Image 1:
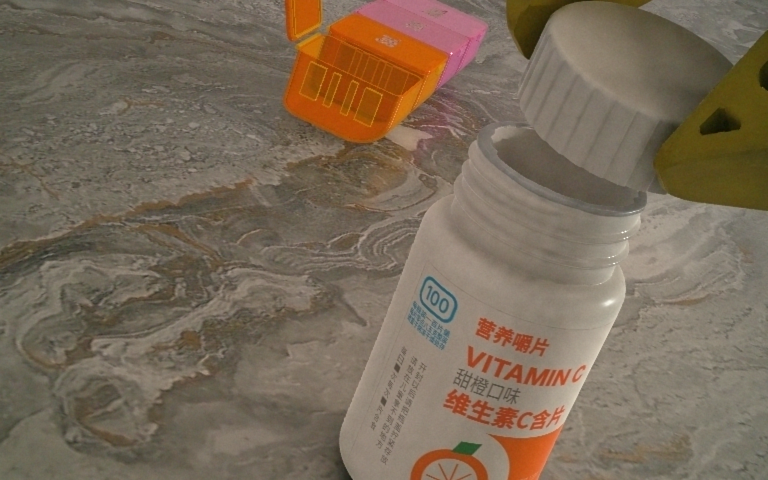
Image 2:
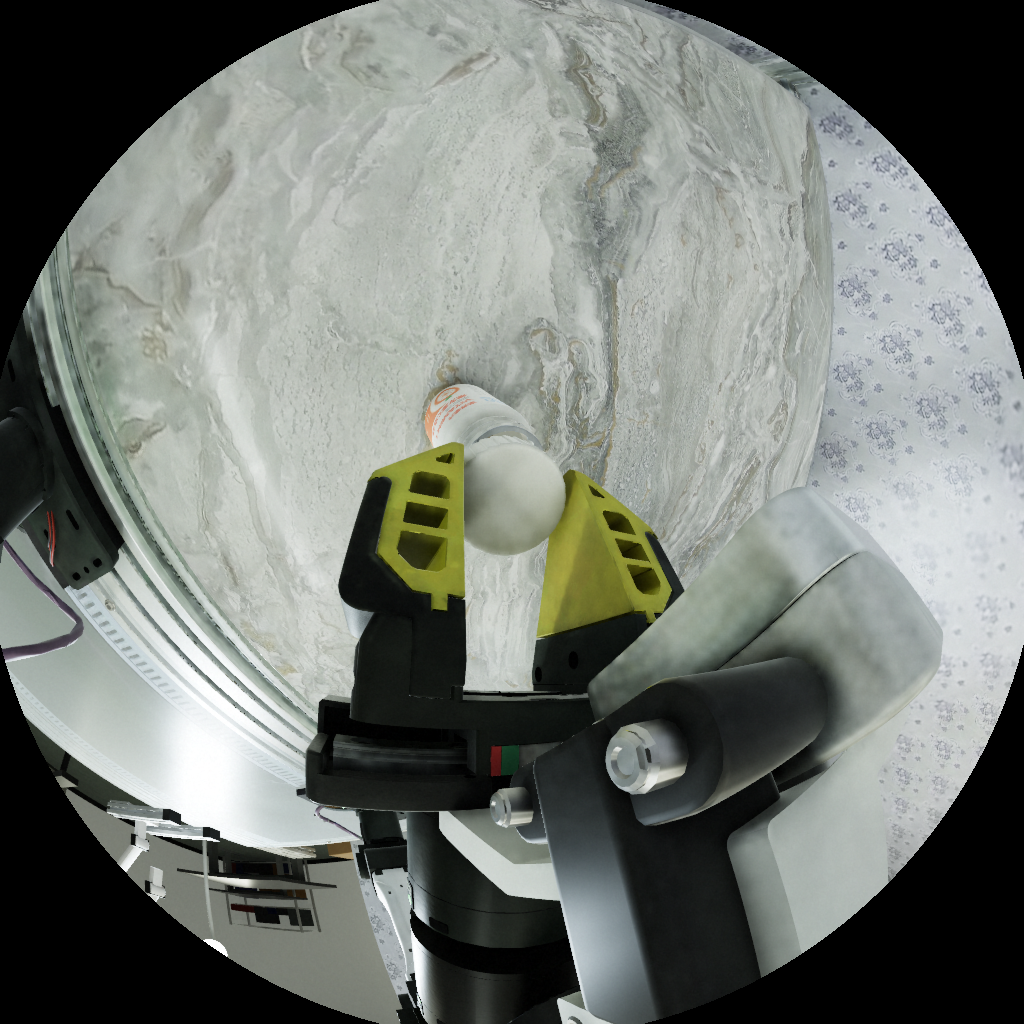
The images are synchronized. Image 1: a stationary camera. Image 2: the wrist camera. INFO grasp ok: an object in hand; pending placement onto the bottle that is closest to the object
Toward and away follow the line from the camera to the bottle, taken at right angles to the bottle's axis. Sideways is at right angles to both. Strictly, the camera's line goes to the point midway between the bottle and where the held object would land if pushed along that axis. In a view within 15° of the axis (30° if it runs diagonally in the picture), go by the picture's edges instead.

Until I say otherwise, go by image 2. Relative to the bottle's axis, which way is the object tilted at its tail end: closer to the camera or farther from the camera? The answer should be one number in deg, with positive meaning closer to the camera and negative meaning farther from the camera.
+11

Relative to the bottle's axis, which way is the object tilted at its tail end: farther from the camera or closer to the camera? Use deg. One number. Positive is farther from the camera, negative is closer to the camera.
-11
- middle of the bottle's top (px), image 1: [564, 164]
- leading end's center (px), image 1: [618, 125]
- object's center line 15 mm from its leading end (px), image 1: [651, 61]
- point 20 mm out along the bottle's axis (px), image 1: [604, 72]
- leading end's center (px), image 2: [500, 490]
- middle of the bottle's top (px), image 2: [505, 468]
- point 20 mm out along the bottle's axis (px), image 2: [524, 489]
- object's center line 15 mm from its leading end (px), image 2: [511, 502]
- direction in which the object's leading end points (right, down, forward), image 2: [-0.27, -0.34, 0.90]
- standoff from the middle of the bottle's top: 11.1 mm
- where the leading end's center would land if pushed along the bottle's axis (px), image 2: [491, 478]
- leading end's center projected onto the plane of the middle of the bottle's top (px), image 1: [596, 175]
